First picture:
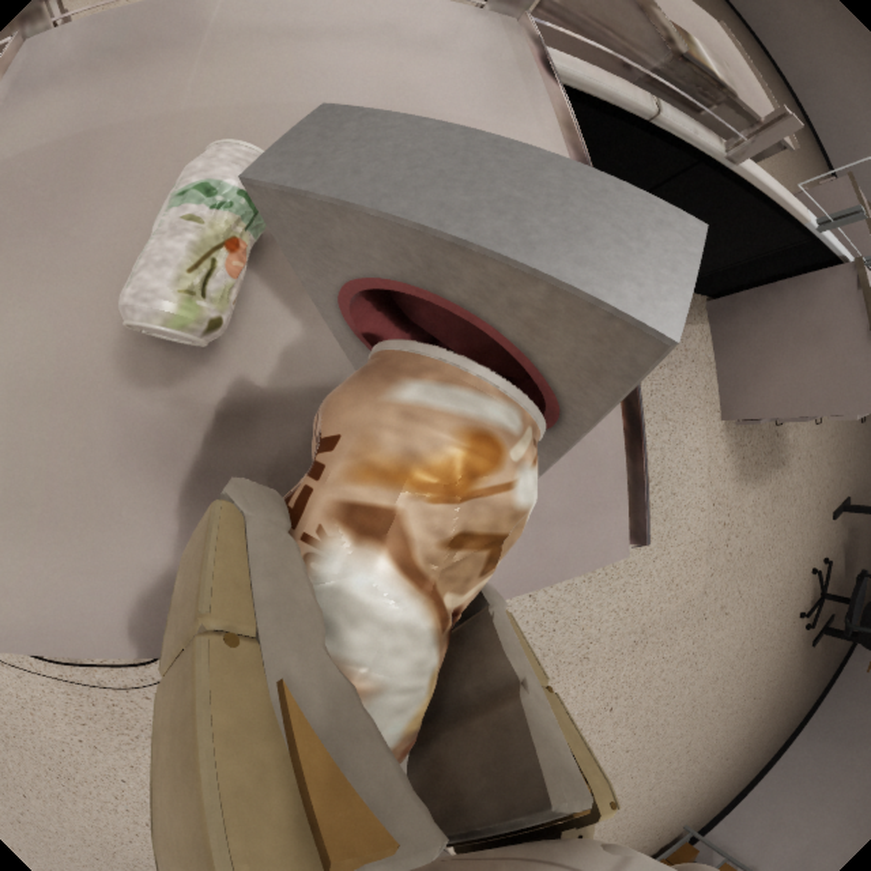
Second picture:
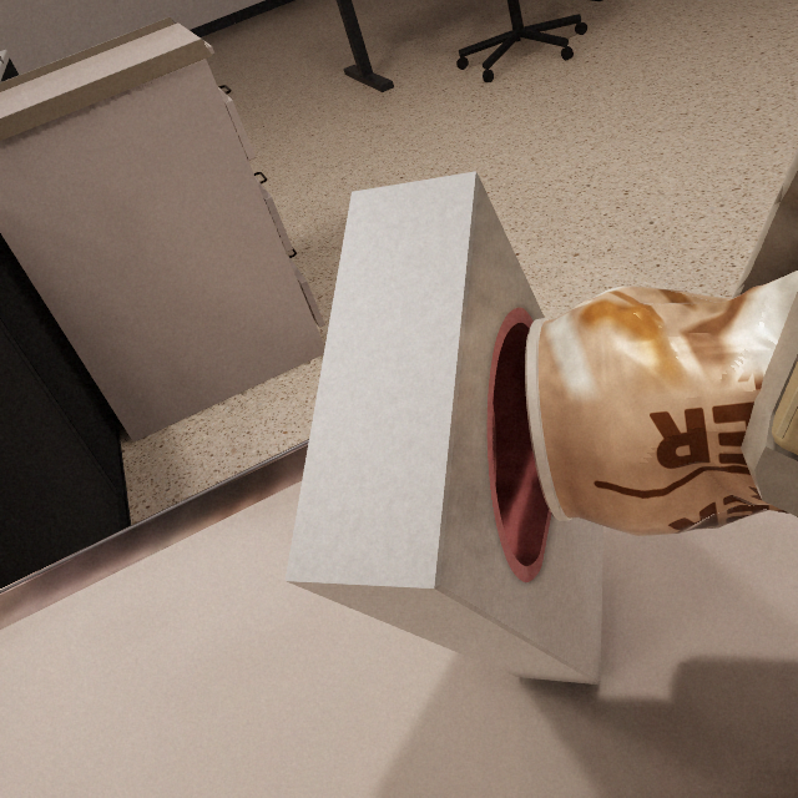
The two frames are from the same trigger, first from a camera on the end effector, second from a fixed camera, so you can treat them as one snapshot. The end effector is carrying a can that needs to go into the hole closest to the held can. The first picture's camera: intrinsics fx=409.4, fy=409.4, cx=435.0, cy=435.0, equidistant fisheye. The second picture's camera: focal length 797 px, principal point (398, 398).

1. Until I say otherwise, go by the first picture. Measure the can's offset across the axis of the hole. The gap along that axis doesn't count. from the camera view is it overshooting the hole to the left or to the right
to the right
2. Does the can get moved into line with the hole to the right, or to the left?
left
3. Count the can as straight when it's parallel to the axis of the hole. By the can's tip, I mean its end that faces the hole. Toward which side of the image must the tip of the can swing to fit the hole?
Right
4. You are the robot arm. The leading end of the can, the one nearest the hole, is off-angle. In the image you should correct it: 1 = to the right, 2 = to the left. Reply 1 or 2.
1
